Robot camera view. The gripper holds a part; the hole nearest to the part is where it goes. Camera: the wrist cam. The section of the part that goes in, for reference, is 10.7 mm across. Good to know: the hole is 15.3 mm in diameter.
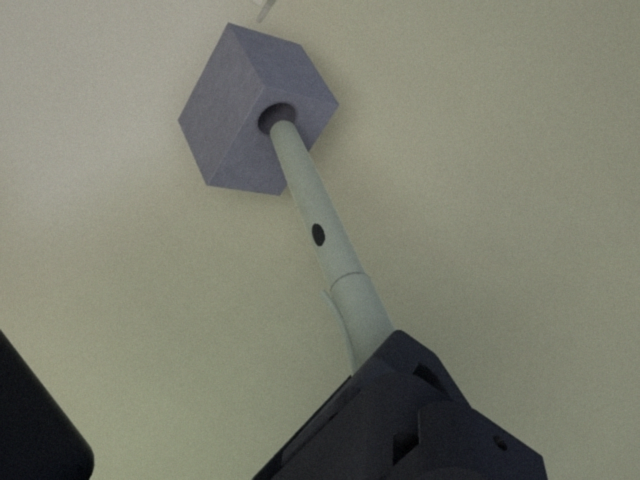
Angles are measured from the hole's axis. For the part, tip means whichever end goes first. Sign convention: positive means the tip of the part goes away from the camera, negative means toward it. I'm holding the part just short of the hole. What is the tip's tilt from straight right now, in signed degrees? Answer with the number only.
9

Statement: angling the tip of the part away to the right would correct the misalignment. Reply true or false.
false

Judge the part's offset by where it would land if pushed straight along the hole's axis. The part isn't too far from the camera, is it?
Yes, it is.

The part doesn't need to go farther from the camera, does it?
No, it doesn't.

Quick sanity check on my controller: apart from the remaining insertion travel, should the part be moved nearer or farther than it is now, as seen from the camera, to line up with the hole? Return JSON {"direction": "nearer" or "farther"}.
{"direction": "nearer"}
